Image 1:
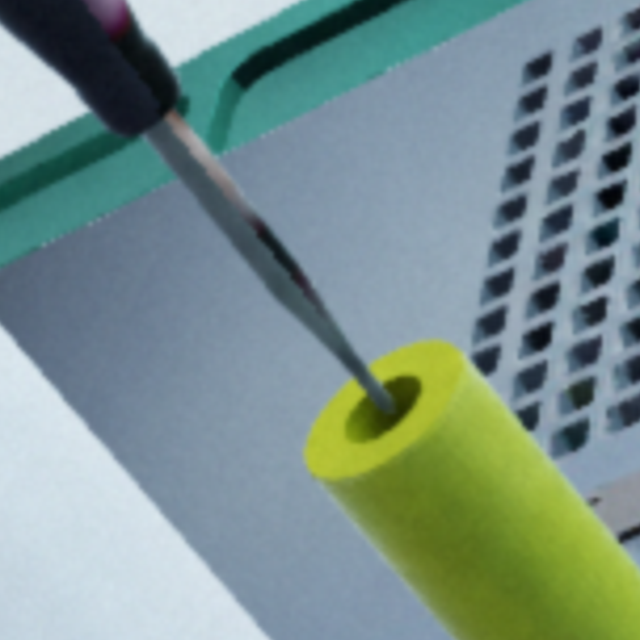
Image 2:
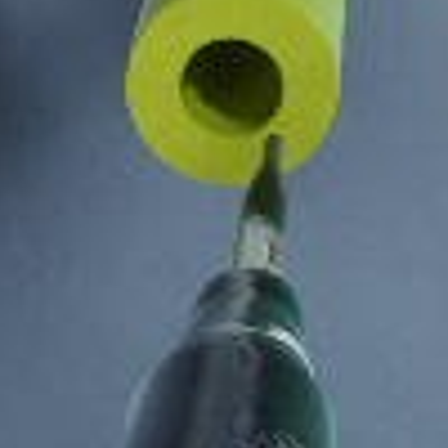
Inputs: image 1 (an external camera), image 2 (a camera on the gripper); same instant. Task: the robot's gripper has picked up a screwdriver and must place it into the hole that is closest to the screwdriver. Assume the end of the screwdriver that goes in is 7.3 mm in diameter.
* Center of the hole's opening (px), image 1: (382, 408)
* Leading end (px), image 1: (393, 413)
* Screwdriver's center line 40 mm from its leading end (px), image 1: (109, 59)
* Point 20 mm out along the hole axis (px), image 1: (243, 243)
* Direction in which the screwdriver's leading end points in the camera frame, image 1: [0.57, 0.69, 0.44]
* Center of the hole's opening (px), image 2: (231, 87)
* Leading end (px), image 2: (275, 136)
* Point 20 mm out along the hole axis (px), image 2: (215, 187)
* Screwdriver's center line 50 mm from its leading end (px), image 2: (233, 416)
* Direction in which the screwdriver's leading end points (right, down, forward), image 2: [0.05, -0.22, 0.97]
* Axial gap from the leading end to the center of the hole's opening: 1.5 mm
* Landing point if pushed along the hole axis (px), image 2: (276, 129)
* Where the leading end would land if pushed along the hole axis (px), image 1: (403, 425)

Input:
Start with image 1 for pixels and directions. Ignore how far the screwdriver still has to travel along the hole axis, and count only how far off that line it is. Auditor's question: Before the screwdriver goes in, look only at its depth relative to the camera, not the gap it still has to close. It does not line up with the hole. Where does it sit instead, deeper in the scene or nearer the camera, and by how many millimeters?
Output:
Nearer the camera, 4.8 mm

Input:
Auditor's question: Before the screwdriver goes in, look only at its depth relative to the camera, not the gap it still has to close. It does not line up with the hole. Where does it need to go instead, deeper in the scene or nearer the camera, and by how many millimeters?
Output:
Deeper in the scene, 4.8 mm

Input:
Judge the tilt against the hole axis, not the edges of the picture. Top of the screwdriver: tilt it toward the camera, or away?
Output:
Toward

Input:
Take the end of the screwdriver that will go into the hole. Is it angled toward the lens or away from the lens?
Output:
Toward the lens

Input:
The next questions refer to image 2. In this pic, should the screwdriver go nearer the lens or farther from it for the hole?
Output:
Nearer

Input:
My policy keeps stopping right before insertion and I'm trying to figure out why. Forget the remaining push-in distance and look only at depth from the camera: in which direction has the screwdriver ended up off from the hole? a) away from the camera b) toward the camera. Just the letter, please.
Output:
a
